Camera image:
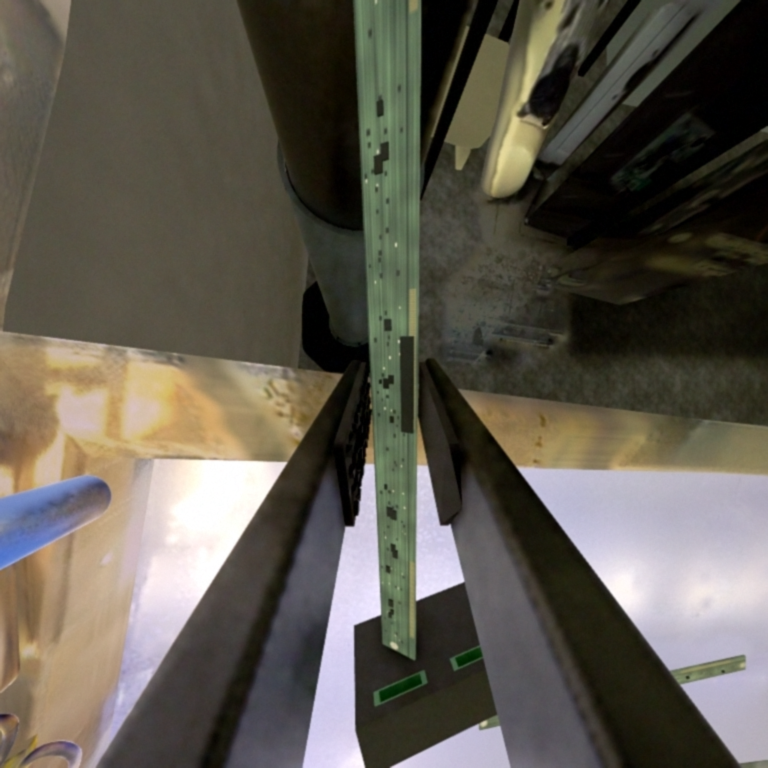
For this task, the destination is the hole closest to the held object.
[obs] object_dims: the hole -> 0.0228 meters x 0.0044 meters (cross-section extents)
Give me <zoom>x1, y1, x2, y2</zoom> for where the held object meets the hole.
<zoom>300, 510, 520, 730</zoom>
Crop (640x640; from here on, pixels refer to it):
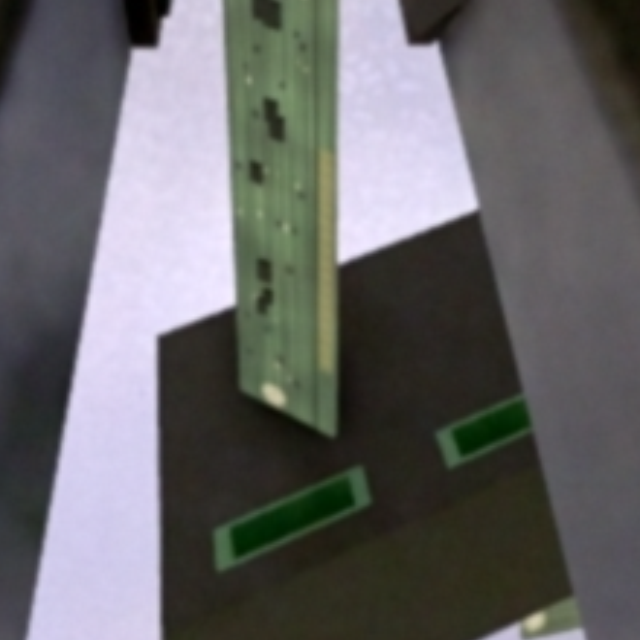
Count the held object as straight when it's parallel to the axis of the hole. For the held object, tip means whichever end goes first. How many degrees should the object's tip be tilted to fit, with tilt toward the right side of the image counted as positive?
8.3°
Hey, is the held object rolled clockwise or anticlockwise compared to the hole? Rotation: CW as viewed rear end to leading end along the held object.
clockwise
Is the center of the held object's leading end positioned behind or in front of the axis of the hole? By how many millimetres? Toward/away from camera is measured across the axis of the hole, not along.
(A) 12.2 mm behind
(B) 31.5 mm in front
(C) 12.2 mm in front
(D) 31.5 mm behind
A
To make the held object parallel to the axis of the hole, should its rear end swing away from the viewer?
yes
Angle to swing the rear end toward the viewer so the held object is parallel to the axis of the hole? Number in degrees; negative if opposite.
-15.0
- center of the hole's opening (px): [292, 516]
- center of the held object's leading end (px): [286, 409]
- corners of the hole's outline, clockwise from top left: [228, 527], [348, 474], [356, 505], [231, 561]
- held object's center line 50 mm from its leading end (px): [283, 219]
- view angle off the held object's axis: 26.0°
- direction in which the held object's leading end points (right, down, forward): [0.03, 0.97, 0.25]
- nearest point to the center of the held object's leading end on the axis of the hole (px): [287, 496]
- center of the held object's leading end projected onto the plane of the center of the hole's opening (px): [291, 427]
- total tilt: 17.1°
